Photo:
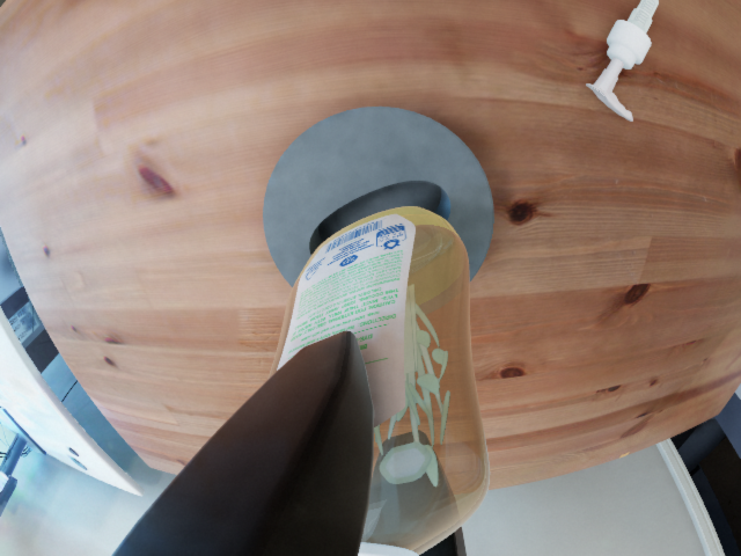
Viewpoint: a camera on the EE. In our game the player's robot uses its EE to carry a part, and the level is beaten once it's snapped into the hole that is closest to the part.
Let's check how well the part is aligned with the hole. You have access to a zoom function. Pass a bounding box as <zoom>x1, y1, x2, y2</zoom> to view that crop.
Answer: <zoom>220, 110, 510, 400</zoom>
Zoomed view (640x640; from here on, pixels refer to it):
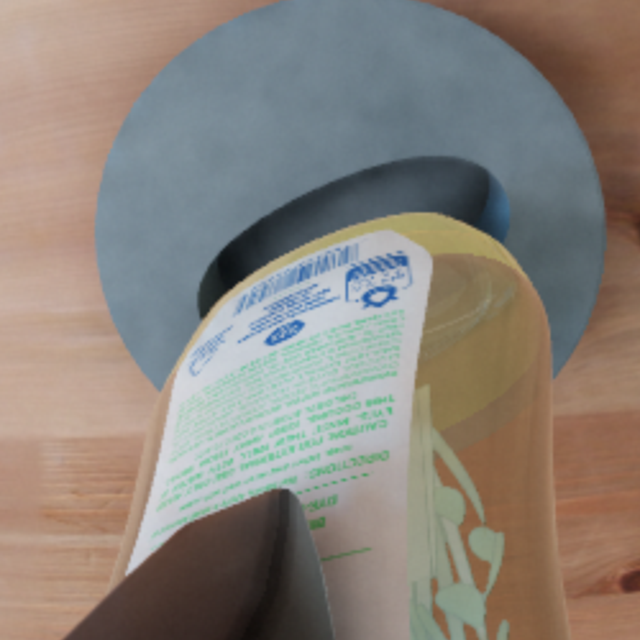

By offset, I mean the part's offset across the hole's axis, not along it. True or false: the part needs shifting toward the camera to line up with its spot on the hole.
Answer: True

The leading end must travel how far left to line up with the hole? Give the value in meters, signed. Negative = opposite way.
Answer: -0.001

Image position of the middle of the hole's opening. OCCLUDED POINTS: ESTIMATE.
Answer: (349, 262)

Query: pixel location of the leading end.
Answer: (345, 312)

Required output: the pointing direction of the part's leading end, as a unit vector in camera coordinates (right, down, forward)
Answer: [0.04, -0.50, 0.86]

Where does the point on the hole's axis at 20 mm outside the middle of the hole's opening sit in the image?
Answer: (348, 296)

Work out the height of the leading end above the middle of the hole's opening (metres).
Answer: 0.014 m

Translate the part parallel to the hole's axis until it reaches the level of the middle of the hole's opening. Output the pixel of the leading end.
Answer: (345, 288)

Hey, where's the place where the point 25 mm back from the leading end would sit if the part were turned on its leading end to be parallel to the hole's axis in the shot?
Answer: (342, 369)
